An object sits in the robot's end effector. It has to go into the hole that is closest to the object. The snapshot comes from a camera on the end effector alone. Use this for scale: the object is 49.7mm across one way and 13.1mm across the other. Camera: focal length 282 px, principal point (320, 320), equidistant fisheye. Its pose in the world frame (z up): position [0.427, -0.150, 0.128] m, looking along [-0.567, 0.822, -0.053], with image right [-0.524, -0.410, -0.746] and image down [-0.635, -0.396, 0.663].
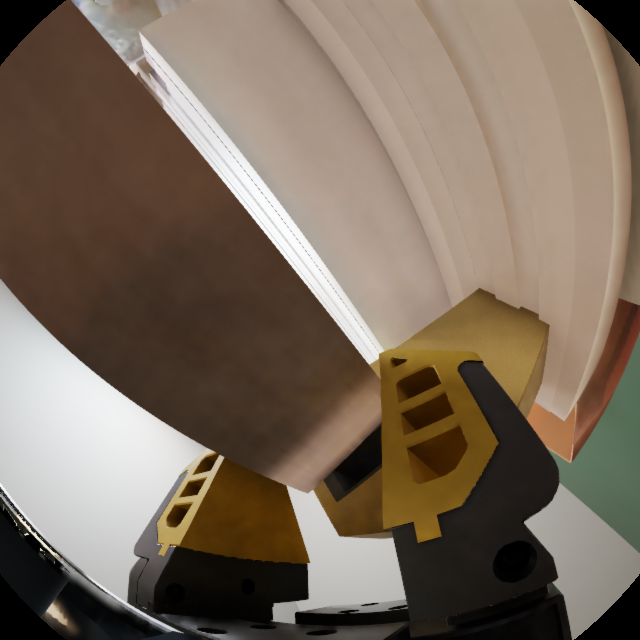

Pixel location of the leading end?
(344, 441)

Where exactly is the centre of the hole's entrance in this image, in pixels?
(383, 442)

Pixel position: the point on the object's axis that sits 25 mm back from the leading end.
(308, 414)

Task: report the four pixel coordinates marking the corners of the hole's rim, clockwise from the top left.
(329, 468), (417, 390), (439, 409), (345, 492)

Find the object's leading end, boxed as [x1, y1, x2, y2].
[293, 387, 399, 494]

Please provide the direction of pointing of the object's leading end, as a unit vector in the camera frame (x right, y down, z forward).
[0.54, 0.65, 0.54]

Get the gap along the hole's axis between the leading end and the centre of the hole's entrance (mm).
13.0

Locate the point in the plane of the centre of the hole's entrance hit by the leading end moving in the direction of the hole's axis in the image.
(359, 450)

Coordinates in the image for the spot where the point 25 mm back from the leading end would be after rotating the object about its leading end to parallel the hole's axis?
(309, 415)

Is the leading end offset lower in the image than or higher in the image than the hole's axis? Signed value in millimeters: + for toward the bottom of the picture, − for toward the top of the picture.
1.1

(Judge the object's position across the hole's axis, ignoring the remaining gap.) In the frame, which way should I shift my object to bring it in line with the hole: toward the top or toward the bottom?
top

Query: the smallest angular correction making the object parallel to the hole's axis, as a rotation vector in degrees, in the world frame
[0, 0, -2]

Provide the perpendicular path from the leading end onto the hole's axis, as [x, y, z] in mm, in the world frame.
[0.0, -4.5, -10.4]

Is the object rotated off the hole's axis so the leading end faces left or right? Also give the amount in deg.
1° right

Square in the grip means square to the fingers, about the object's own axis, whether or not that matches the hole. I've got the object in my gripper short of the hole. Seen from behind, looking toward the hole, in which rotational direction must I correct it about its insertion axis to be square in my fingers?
Clockwise

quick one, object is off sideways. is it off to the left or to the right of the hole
to the left

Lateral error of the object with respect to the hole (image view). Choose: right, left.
Left

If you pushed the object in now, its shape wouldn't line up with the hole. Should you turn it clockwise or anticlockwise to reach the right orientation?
Turn it clockwise.

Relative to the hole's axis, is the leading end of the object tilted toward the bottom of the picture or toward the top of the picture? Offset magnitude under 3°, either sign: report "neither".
neither

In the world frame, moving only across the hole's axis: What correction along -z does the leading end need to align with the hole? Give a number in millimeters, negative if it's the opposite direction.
10.4
